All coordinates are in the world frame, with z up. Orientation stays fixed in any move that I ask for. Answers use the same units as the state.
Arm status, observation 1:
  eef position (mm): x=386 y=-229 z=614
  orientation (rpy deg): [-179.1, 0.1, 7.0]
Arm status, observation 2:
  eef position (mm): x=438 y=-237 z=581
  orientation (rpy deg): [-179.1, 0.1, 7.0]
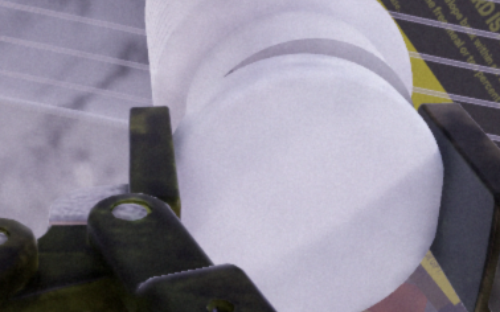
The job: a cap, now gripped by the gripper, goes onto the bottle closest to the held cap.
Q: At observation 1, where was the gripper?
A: x=386 y=-229 z=614
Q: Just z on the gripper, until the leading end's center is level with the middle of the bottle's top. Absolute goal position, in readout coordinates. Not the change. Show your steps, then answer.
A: Now at x=438 y=-237 z=581
Move by x=0 y=0 z=-6
x: 438 + 0 = 438
y: -237 + 0 = -237
z: 581 - 6 = 575
Final answer: x=438 y=-237 z=575
